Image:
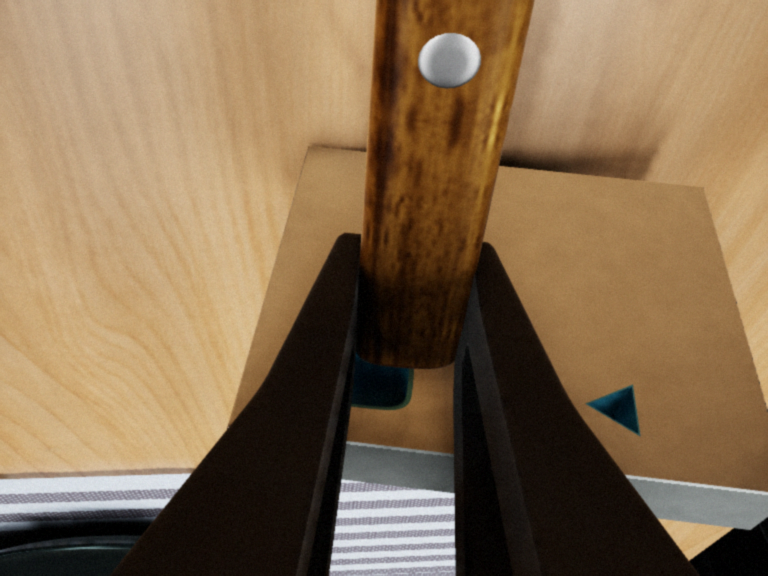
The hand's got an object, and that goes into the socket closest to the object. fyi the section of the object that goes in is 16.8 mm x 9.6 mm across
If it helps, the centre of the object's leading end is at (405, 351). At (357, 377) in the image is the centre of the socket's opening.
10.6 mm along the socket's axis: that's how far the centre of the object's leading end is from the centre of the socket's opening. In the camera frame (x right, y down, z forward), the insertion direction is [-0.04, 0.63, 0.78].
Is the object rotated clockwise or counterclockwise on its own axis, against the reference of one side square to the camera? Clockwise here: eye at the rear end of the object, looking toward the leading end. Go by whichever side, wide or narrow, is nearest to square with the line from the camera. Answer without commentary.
counterclockwise
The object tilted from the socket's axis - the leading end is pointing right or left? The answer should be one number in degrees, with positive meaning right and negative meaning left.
0
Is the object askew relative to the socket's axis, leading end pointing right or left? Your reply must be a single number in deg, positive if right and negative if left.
0
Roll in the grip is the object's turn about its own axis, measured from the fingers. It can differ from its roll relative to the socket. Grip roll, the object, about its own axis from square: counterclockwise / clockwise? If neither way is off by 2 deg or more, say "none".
none
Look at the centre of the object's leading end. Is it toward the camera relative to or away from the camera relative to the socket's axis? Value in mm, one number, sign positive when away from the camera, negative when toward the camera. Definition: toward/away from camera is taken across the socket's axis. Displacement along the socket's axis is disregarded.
-0.8
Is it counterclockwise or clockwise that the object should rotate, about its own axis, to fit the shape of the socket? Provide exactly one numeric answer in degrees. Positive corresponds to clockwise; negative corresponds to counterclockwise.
+4
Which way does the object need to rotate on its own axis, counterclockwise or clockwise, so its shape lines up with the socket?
clockwise
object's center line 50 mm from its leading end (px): (438, 93)
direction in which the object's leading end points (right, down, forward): [-0.05, 0.63, 0.77]
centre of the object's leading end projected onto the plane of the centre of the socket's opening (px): (401, 384)
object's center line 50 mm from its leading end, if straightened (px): (435, 94)
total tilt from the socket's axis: 0 deg
